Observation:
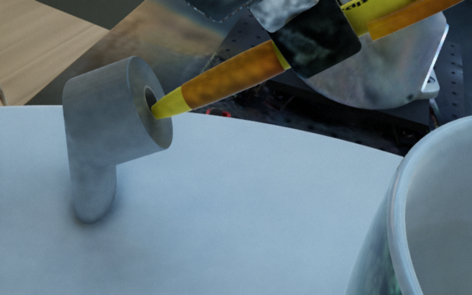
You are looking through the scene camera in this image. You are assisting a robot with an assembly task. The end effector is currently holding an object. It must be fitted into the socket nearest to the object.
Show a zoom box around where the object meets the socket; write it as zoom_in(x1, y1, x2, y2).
zoom_in(120, 50, 230, 160)
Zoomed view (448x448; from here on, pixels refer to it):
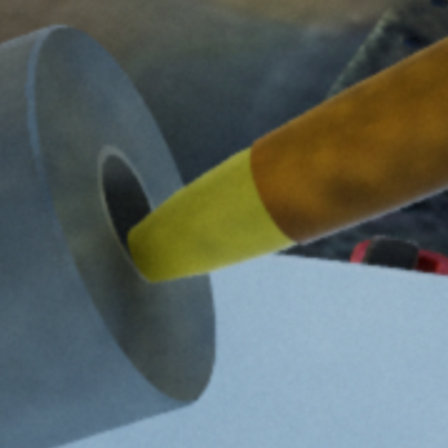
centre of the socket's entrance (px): x=131, y=214
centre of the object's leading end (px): x=139, y=258
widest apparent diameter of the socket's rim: 126 px
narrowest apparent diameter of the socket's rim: 41 px
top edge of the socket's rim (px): x=110, y=154
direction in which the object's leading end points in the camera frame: [-0.88, 0.37, 0.30]
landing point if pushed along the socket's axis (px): x=125, y=262
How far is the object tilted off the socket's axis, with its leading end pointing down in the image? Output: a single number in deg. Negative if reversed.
6
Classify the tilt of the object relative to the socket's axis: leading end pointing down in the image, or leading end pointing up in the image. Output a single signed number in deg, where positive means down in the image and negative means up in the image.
6
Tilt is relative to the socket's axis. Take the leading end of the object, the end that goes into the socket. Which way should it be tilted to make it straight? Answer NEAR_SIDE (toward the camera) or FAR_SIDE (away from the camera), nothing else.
NEAR_SIDE
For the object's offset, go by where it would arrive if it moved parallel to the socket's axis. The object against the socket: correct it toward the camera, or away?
away
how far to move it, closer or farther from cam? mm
farther, 6.0 mm
